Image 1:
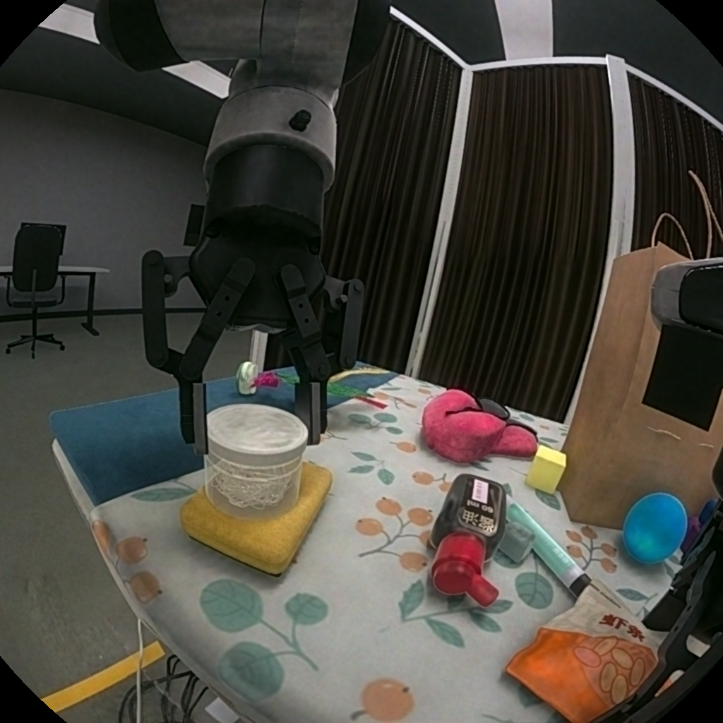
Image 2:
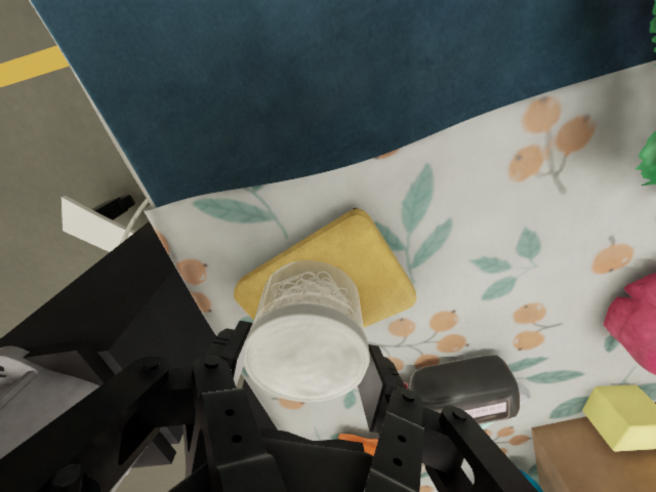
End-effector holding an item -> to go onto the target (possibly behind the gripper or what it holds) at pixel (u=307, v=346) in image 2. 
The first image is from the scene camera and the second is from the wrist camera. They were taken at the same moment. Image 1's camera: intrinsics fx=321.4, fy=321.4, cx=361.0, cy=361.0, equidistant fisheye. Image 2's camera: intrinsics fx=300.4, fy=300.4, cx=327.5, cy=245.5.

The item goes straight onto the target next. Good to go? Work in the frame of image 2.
Yes. It's lined up and straight, so push it straight on.
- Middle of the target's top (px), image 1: (254, 441)
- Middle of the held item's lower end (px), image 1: (254, 437)
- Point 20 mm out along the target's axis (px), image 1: (256, 410)
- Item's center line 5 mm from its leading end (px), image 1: (255, 429)
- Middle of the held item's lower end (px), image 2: (307, 350)
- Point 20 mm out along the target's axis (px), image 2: (304, 381)
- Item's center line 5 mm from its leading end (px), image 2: (306, 358)
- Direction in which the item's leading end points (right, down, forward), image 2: [0.01, -0.49, 0.87]
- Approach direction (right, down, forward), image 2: [0.00, -0.49, 0.87]
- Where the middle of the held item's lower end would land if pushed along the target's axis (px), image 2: (307, 346)
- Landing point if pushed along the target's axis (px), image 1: (254, 441)
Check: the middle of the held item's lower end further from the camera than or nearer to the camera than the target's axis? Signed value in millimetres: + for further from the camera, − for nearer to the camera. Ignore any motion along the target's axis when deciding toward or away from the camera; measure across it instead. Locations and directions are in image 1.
0.2
